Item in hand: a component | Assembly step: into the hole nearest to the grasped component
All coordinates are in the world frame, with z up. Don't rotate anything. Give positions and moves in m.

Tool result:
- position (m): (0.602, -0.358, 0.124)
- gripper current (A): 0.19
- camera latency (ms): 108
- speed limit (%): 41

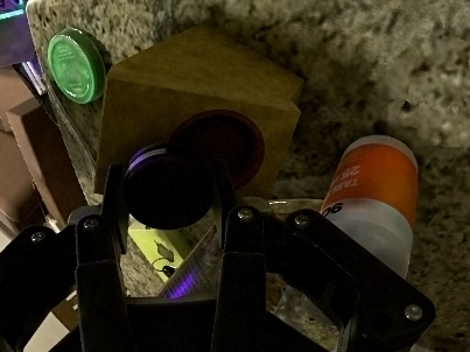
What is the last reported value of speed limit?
41%
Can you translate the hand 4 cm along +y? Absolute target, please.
(0.602, -0.318, 0.124)
